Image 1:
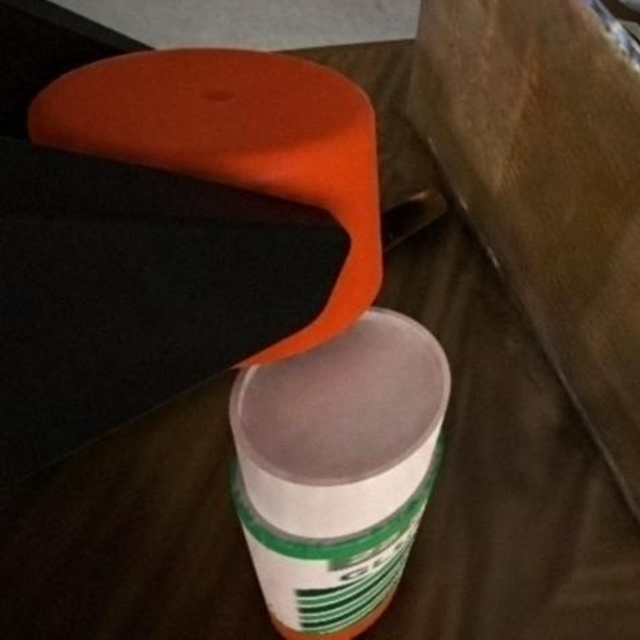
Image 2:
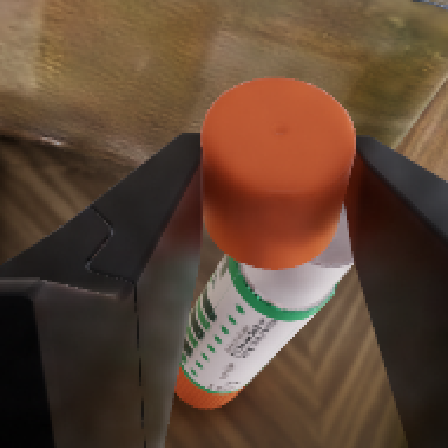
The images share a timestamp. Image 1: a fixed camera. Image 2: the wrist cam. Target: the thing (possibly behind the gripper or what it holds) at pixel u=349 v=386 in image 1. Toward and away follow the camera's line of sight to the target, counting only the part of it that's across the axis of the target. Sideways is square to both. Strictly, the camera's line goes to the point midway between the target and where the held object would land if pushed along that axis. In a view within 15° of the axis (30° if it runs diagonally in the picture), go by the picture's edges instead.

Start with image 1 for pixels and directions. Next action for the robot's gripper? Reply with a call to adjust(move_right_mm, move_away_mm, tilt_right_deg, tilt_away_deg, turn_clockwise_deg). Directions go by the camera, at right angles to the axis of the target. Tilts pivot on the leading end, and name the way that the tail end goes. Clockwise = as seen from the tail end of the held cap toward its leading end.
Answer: adjust(8.7, -11.2, 3, -15, 0)
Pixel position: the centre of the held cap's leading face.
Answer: (255, 283)
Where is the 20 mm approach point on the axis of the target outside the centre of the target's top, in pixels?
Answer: (354, 295)
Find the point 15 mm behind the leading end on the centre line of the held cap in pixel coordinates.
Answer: (234, 170)
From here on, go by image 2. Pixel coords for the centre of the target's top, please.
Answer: (319, 216)
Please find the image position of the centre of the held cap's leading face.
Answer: (270, 208)
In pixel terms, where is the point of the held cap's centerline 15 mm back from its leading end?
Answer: (275, 159)
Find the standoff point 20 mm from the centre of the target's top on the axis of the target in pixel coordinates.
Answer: (360, 162)
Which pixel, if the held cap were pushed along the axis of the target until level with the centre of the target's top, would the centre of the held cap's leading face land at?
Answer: (258, 227)
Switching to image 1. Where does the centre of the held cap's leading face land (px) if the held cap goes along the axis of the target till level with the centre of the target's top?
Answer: (259, 316)
